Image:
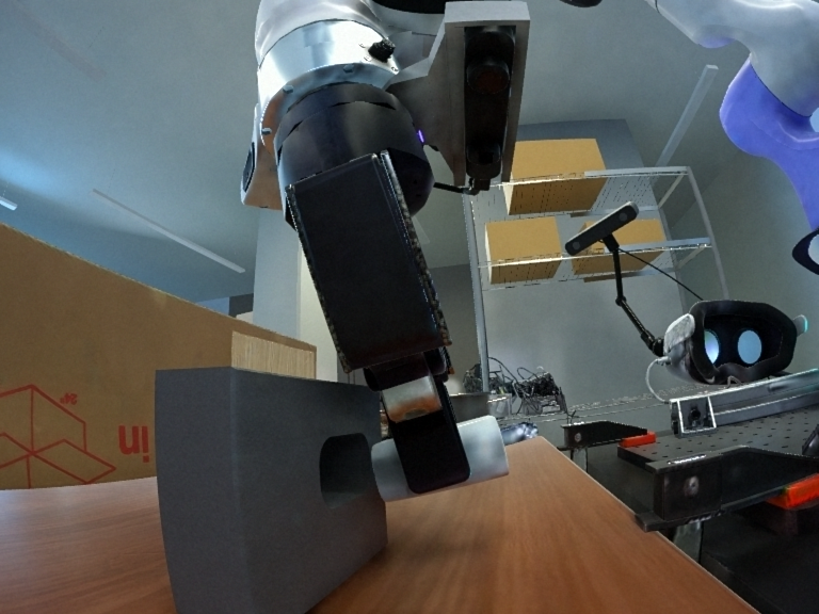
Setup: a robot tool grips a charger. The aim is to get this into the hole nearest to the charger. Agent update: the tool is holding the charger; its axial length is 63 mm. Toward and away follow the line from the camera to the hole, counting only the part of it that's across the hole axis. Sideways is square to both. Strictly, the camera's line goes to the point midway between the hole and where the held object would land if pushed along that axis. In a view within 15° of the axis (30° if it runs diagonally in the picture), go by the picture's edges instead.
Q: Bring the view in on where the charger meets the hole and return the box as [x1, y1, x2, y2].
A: [230, 234, 610, 614]
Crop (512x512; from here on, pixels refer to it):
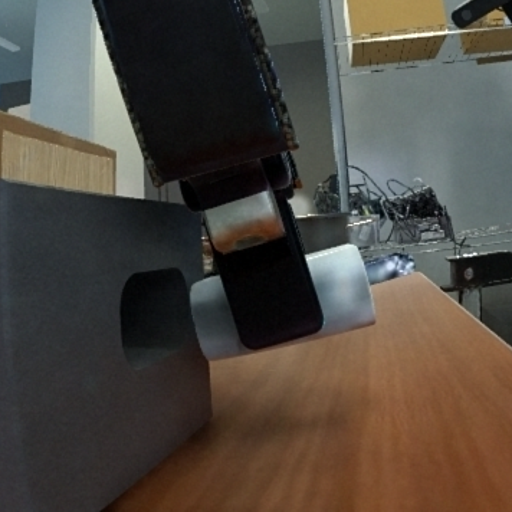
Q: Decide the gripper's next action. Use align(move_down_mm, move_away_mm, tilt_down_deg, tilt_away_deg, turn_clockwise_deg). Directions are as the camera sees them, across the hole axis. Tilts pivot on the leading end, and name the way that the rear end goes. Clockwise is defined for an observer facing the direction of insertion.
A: align(-0.3, -24.7, 12, -8, 0)
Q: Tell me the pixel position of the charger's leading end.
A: (208,317)
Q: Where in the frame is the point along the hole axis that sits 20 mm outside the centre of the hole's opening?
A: (231,316)
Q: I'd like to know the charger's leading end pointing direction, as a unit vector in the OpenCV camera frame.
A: [-0.97, 0.25, 0.06]
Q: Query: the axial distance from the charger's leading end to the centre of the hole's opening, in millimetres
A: 4 mm
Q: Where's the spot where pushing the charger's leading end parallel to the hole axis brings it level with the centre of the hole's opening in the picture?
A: (194,317)
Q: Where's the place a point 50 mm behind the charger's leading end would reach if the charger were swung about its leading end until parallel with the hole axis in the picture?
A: (376,312)
